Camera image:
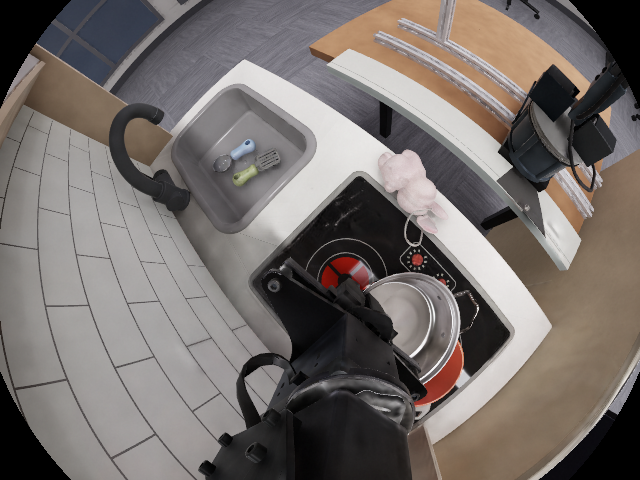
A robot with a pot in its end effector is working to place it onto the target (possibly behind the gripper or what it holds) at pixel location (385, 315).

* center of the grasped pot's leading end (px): (389, 326)
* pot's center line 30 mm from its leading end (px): (402, 341)
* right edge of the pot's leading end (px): (432, 320)
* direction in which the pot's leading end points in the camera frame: [-0.04, -0.02, 1.00]
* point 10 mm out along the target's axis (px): (386, 317)
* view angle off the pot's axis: 29 degrees
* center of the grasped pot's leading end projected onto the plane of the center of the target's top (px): (385, 315)
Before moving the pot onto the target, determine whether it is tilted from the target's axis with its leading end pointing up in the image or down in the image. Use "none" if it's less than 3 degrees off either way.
up
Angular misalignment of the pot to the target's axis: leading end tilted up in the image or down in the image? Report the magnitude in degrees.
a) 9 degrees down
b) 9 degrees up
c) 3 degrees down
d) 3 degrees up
b
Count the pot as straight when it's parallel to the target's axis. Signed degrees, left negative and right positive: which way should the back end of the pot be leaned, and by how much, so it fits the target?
-15°
